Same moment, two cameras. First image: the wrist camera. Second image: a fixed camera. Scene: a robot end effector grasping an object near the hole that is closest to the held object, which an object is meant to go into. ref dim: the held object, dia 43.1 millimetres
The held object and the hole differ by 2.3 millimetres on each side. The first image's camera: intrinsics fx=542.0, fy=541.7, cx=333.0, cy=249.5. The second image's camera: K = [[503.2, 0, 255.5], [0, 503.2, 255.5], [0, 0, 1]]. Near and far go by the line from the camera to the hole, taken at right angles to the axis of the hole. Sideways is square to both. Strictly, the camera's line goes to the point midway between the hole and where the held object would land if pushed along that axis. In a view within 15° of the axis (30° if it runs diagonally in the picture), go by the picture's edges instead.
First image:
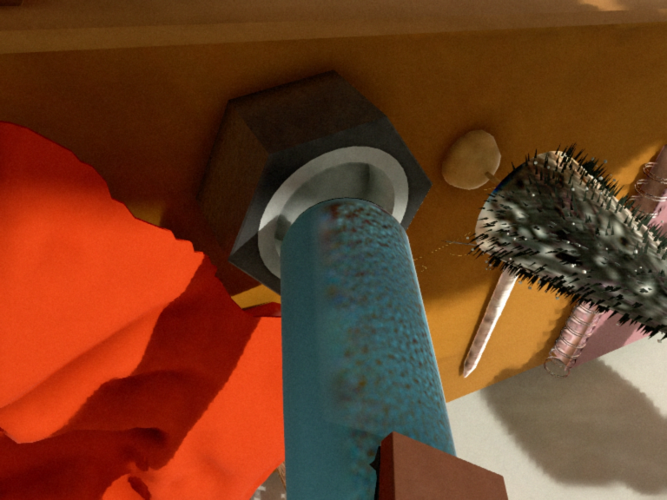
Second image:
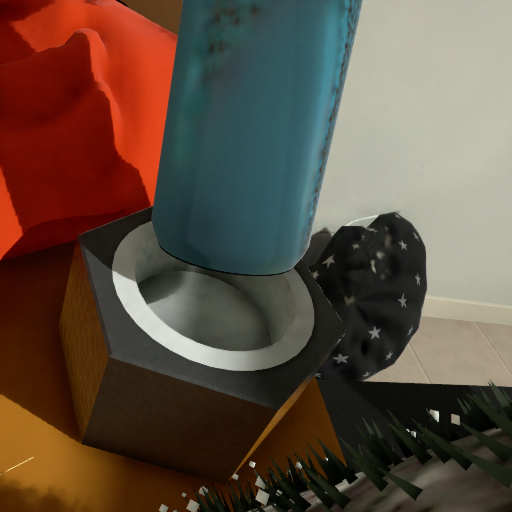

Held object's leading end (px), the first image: (342, 240)
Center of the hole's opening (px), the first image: (336, 221)
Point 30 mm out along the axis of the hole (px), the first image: (379, 274)
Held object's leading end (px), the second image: (227, 251)
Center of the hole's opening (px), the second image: (219, 283)
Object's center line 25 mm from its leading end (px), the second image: (243, 161)
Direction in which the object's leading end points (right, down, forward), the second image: [-0.19, 0.93, 0.31]
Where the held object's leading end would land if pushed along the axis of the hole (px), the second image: (215, 276)
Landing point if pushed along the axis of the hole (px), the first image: (329, 223)
